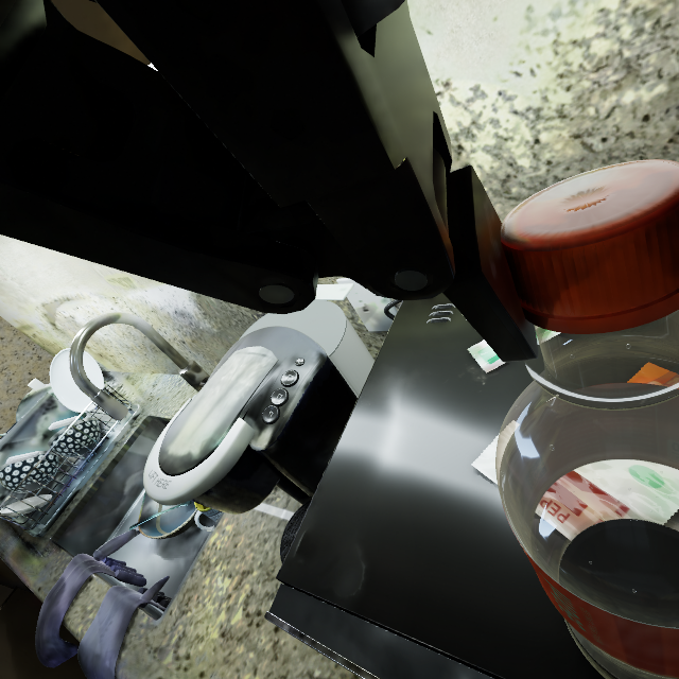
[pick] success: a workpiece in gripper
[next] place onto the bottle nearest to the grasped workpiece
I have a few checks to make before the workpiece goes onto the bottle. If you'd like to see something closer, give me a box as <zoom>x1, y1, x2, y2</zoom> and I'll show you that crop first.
<zoom>379, 190, 679, 490</zoom>
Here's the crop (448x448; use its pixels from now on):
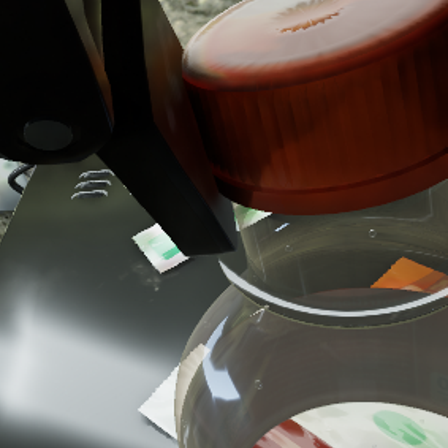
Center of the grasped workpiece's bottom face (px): (334, 140)
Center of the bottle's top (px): (342, 222)
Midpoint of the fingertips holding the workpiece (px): (343, 166)
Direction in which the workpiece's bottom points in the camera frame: [0.45, 0.77, 0.44]
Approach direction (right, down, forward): [0.47, 0.68, 0.56]
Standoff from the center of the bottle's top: 14.8 mm
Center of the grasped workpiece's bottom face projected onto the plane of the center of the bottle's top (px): (346, 222)
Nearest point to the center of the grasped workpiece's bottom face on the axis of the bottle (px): (329, 141)
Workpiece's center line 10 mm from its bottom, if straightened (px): (324, 74)
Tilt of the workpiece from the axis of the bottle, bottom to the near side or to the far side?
Near side
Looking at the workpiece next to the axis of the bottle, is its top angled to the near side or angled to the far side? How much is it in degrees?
9 degrees to the far side
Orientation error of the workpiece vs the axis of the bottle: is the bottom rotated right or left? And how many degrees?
2 degrees right
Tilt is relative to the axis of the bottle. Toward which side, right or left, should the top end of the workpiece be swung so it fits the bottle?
right
